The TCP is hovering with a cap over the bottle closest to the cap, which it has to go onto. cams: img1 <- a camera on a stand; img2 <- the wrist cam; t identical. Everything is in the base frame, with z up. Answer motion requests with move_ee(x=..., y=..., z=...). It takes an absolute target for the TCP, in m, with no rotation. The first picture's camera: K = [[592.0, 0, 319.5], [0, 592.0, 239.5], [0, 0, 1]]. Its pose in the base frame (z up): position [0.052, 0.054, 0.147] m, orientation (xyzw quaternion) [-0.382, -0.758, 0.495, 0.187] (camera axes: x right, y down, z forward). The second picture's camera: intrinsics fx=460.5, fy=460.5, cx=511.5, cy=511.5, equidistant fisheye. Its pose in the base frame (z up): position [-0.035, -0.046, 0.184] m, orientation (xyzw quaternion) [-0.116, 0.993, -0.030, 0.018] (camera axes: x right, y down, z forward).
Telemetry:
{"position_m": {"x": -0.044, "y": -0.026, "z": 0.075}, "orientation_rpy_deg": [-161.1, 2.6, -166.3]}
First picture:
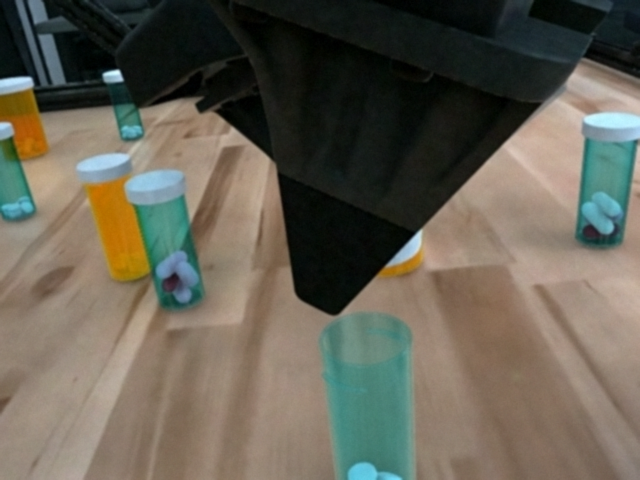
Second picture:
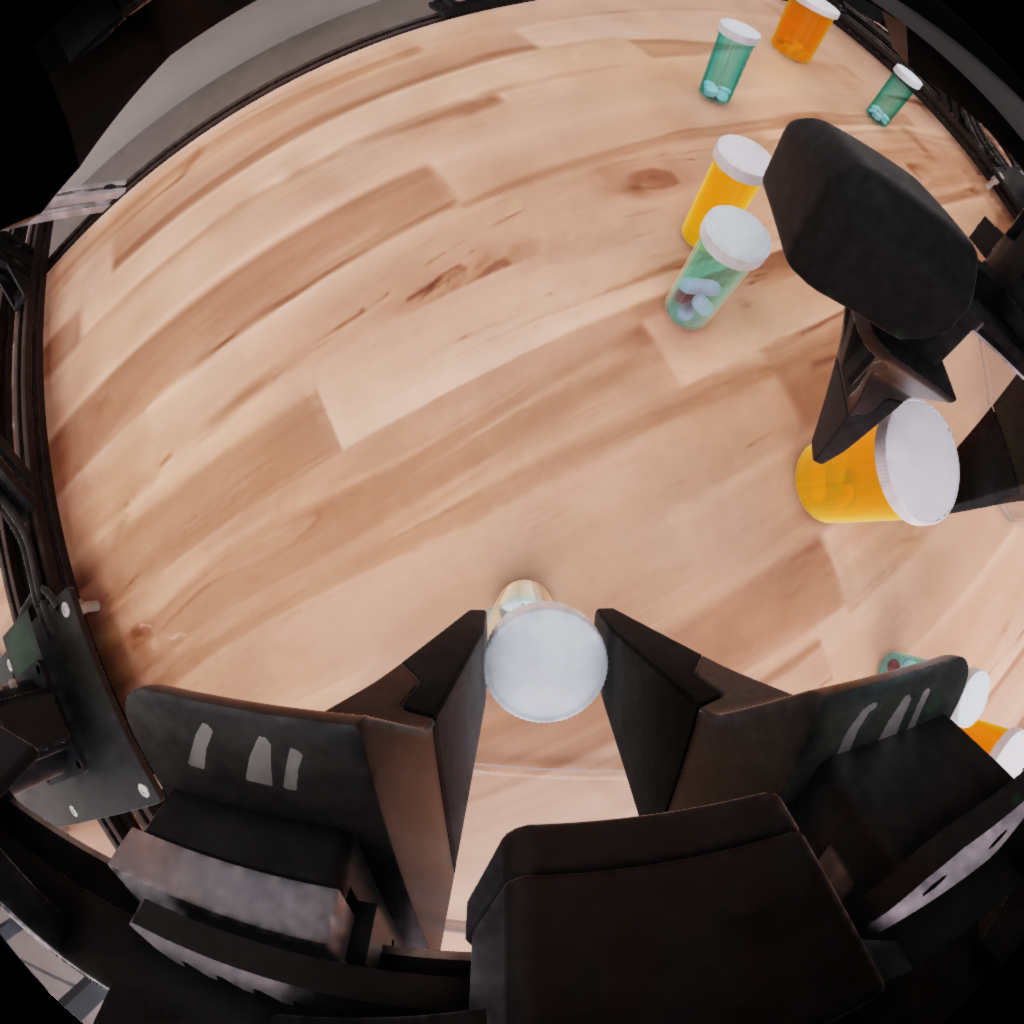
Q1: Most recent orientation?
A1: [-161.1, 2.6, -166.3]
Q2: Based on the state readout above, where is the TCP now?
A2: {"x": -0.044, "y": -0.026, "z": 0.075}
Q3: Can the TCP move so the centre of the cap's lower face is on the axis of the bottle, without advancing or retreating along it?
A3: move_ee(x=-0.040, y=-0.024, z=0.075)
